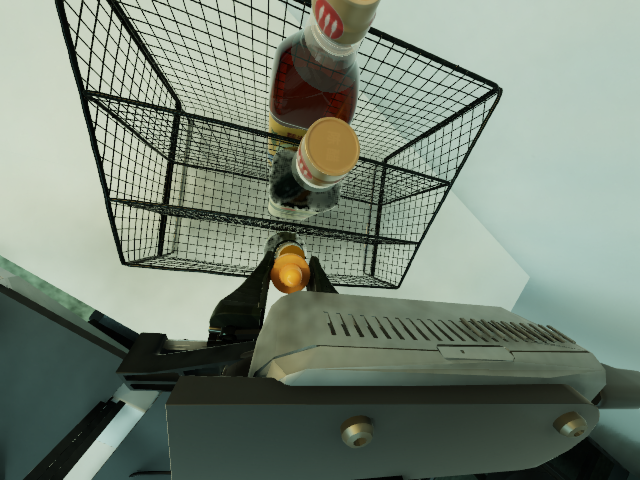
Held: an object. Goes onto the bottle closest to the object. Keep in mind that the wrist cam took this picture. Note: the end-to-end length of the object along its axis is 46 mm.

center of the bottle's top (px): (292, 258)
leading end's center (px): (289, 271)
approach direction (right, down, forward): [-0.26, -0.03, 0.97]
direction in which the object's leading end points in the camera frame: [-0.20, 0.05, 0.98]
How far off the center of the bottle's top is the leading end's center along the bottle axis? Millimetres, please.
Unclear when looking along the axis: roughly 14 to 36 mm. A look from the side would settle it.
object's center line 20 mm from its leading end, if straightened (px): (292, 276)
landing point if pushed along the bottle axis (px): (286, 267)
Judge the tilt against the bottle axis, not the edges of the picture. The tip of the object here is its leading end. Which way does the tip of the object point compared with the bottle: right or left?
Right
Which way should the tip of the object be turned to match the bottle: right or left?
Left
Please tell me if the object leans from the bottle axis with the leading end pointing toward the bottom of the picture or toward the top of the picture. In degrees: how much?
4° down
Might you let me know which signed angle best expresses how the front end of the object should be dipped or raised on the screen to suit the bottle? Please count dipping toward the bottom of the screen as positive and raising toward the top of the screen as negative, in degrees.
-4°
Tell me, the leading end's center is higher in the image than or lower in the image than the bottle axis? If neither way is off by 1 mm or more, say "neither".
lower
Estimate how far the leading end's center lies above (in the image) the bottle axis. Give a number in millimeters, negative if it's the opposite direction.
-9
